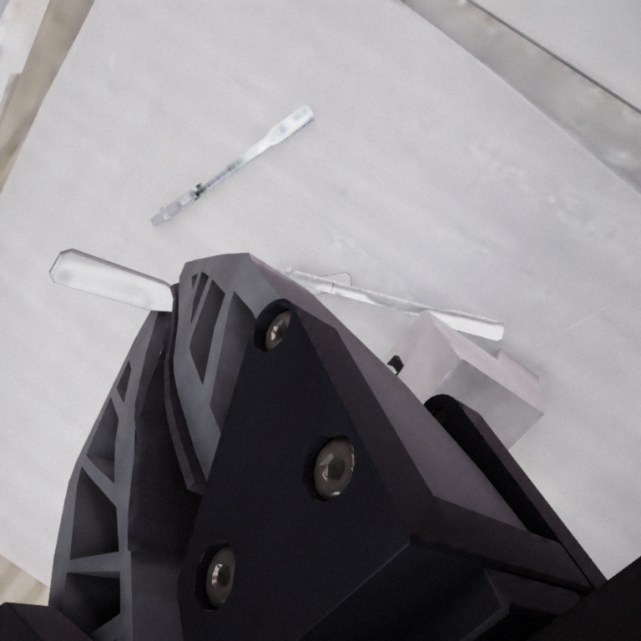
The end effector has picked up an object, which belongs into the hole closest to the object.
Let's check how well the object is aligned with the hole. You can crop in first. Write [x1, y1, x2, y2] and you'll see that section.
[340, 330, 440, 430]
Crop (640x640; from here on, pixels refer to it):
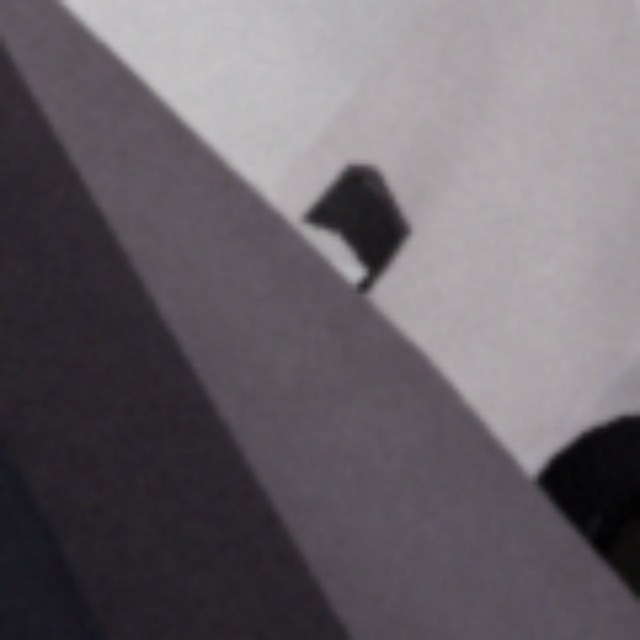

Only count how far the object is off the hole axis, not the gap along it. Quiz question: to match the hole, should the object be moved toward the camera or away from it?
Away from it

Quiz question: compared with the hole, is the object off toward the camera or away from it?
Toward it

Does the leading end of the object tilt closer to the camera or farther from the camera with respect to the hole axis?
farther

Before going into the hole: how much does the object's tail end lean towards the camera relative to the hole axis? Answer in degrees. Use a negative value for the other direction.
21.9

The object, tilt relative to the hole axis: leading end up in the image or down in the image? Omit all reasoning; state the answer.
up

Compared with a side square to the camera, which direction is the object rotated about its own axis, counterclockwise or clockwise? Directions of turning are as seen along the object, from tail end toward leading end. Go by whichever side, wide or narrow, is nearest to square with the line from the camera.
clockwise

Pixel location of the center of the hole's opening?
[306, 285]

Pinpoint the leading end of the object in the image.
[328, 280]

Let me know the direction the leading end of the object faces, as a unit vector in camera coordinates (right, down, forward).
[0.68, 0.26, 0.69]

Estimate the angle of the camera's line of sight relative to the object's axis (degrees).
37.9°

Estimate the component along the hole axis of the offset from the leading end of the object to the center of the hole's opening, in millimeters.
2.9 mm

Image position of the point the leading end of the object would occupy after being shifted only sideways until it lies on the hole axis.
[264, 259]
